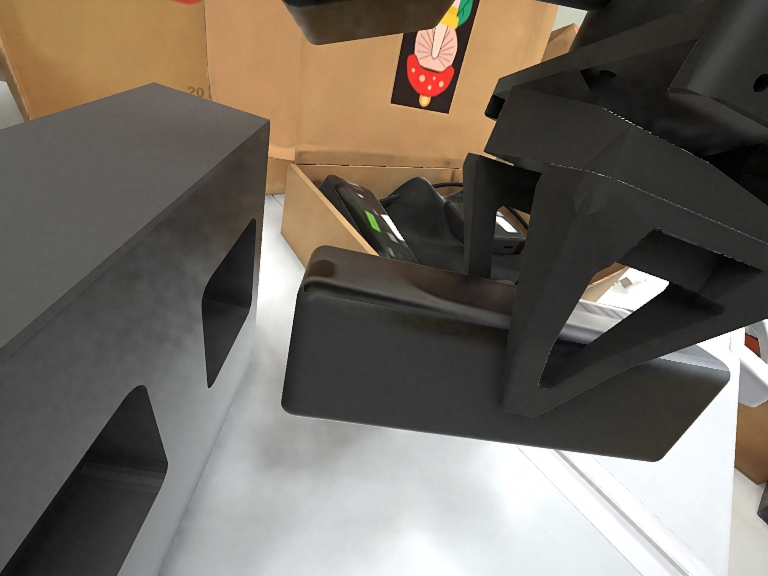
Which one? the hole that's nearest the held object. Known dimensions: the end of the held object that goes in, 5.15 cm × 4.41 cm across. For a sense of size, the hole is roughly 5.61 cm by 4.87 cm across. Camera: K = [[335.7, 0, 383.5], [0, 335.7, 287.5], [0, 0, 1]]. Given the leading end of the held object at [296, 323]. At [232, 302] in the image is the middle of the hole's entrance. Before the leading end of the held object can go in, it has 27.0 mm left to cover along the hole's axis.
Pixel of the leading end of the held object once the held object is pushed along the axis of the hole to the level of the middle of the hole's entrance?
[219, 305]
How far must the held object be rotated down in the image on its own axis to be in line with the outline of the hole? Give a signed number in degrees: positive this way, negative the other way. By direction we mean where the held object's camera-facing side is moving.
+15
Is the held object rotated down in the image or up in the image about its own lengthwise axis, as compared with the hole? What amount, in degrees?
up, 15 degrees
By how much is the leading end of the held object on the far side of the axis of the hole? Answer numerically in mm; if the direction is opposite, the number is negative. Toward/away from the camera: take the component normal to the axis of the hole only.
-15.0
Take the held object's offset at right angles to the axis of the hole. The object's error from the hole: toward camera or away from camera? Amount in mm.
Toward camera, 15.0 mm.
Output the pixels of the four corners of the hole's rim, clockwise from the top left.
[257, 211], [251, 308], [208, 394], [200, 291]
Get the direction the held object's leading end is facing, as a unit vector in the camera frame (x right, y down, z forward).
[-0.97, -0.18, -0.17]
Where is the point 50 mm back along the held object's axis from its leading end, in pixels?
[427, 344]
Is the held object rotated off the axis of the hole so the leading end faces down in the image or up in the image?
down
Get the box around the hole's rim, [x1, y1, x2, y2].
[200, 211, 257, 394]
